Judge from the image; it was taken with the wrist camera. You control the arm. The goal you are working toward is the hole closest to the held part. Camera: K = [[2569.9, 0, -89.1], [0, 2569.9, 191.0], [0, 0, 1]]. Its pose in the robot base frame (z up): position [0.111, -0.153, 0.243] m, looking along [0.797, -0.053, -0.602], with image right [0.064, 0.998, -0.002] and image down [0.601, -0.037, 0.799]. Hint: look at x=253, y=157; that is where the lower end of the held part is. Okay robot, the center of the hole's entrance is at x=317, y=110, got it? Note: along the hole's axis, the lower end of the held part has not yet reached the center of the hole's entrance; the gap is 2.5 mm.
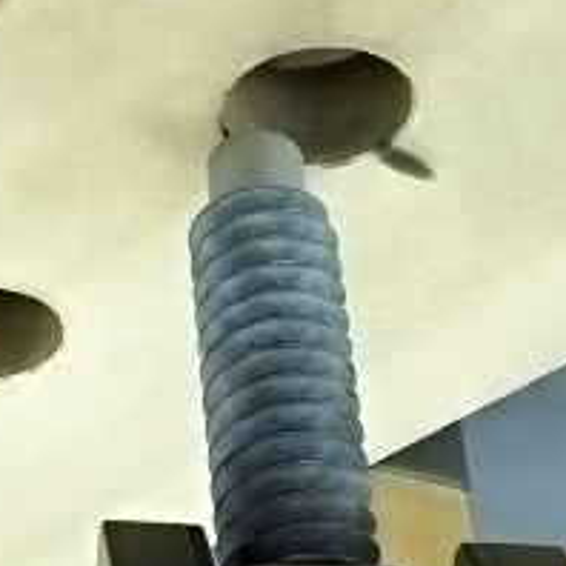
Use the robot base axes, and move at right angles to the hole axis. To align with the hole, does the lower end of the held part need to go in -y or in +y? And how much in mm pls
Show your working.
Move right ≈ 5.2 mm, along [-0.12, 0.99, 0.00]
Move away from the camera ≈ -1.7 mm, along [0.99, 0.12, 0.00]
y: 5.2 × 0.99 + -1.7 × 0.12 = 4.9 mm
Answer: +y, 4.9 mm

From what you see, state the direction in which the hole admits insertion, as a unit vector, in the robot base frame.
[0.00, 0.00, -1.00]

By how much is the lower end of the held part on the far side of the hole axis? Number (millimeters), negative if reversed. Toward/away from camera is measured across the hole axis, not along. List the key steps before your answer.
Leading end at x=253, y=157, hole at x=317, y=110
Gap along the axis ≈ 2.5 mm
Pushed straight in, it lands at x=250, y=131
Its miss has a component of 14.0 px away from the camera
Scale that way ≈ 8.06 px/mm
Offset = 14.0 / 8.06 = 1.7 mm
Answer: 1.7

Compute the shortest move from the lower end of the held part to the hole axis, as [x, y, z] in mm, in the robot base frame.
[-2.3, 5.0, 0.0]

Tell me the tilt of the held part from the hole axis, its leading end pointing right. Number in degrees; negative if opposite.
-1

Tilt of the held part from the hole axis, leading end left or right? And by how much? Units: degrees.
Left, 1°

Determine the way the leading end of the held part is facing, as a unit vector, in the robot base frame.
[0.04, -0.01, -1.00]

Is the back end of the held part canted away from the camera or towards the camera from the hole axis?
Towards

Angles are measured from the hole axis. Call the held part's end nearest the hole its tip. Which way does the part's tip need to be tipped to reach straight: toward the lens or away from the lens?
Toward the lens, by 2°.
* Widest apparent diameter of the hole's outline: 192 px
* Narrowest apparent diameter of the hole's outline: 117 px
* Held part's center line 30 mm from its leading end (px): x=290, y=490
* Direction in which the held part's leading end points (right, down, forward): [0.00, -0.78, 0.63]
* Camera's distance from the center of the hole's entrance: 19.8 cm
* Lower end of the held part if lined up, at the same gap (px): x=320, y=135
